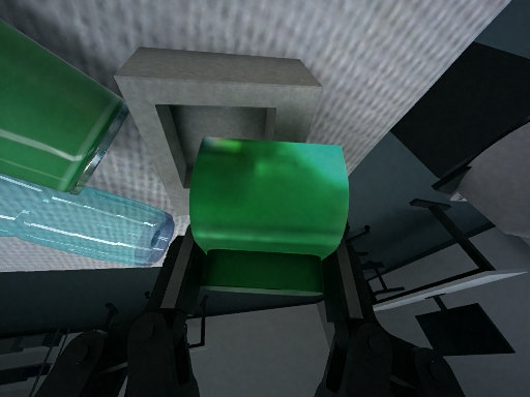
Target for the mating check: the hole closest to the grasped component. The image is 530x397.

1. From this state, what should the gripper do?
Tilt the grasped component's back end 12° to the right and 8° nearer to the camera, pivoting on its leading end. Roll it 4° clockwise, as seen from its back end. Shift the grasped component 25.2 mm to the left and 1.3 mm nearer to the camera. Then guide it straight in.
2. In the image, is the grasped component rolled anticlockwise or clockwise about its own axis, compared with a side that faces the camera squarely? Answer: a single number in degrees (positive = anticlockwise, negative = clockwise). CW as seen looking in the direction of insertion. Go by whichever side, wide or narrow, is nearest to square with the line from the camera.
-2
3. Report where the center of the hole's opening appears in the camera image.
[223, 154]
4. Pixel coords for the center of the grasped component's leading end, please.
[268, 182]
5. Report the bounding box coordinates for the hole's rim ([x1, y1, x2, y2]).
[154, 104, 277, 188]
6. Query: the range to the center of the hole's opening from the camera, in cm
13.0 cm
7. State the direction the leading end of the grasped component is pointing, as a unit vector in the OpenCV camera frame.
[0.05, -0.86, 0.51]
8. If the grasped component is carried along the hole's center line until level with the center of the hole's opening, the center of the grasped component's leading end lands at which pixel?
[261, 151]
